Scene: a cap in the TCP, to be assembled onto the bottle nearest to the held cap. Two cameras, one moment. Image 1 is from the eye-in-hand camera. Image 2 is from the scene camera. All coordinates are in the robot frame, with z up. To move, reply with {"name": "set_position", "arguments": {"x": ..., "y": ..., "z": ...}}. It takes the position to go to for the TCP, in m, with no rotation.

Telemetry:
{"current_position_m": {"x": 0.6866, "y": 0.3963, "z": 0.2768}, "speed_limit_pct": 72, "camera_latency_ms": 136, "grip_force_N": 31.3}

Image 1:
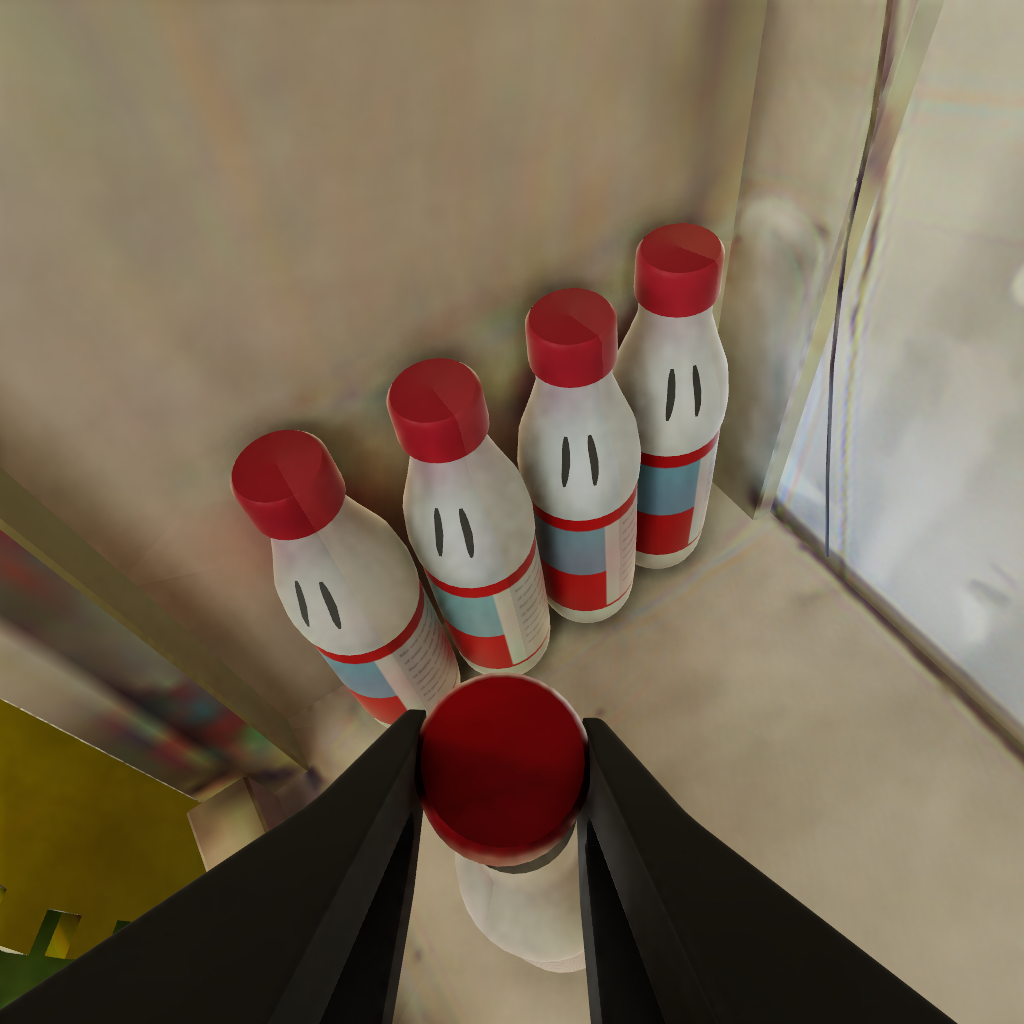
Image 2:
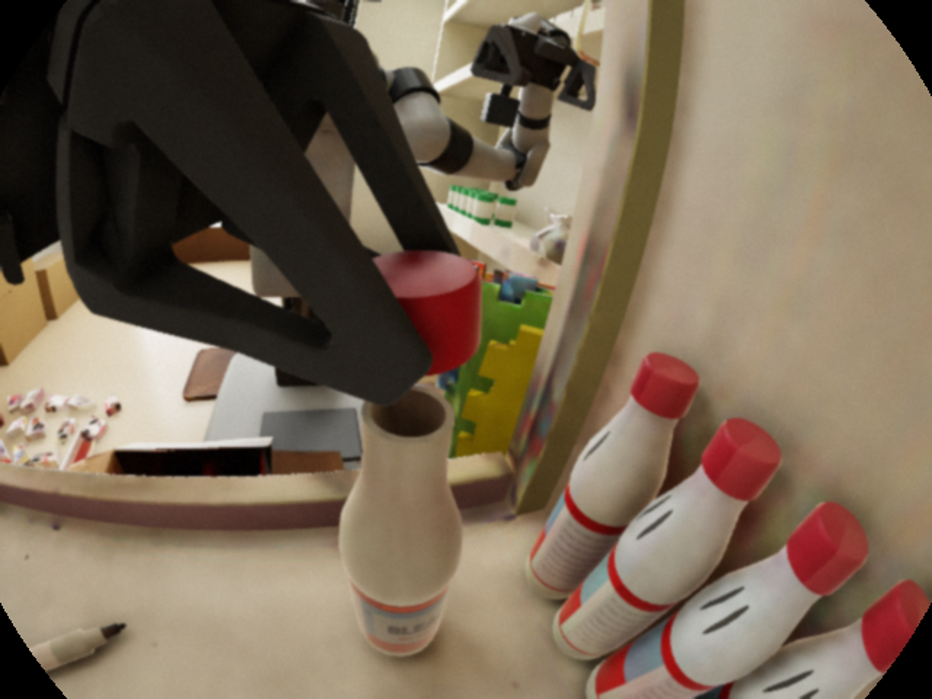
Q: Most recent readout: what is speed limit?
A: 72%

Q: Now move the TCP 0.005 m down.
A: {"name": "set_position", "arguments": {"x": 0.6866, "y": 0.3963, "z": 0.2718}}
